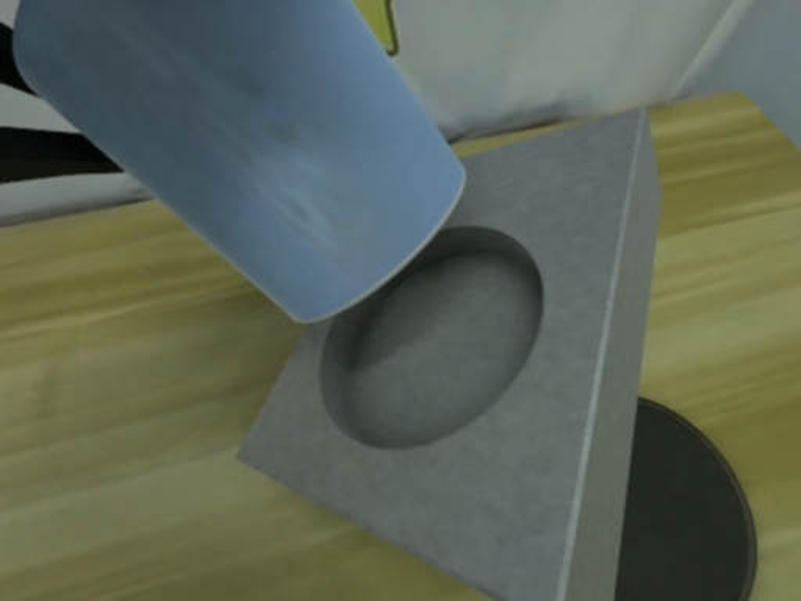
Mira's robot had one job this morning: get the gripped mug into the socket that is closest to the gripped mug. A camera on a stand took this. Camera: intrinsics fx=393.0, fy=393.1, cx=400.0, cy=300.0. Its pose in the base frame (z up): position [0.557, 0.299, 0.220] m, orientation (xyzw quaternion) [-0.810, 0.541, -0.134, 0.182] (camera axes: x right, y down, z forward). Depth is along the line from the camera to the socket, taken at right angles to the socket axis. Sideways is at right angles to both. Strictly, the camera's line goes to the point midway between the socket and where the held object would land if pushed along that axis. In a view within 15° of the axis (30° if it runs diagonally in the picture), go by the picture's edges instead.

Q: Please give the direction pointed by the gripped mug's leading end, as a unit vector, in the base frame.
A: [-0.13, -0.72, -0.68]
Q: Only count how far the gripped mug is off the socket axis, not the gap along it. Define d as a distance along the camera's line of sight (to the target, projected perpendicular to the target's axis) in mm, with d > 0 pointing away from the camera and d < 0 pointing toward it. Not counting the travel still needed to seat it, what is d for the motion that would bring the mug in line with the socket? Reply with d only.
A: -32
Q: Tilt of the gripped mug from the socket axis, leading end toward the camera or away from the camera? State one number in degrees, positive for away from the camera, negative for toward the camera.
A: -12
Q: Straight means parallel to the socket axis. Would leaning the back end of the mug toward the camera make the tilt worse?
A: No
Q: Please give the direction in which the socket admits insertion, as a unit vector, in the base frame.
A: [0.00, -0.60, -0.80]
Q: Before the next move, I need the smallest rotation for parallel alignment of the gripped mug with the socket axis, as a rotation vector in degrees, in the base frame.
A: [9, -6, 4]
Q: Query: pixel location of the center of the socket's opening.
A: (415, 321)
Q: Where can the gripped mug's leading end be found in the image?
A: (372, 238)
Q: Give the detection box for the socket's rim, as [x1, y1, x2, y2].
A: [319, 226, 543, 449]
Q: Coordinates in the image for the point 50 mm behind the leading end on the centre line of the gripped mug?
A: (268, 121)
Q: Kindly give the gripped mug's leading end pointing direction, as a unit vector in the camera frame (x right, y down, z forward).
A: [0.61, 0.65, 0.45]
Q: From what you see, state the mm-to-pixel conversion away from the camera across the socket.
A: 2.1
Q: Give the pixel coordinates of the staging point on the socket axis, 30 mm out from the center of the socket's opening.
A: (360, 264)
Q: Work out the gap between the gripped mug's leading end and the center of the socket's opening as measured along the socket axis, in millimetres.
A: 15 mm
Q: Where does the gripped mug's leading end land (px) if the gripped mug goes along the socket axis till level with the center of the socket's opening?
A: (395, 264)
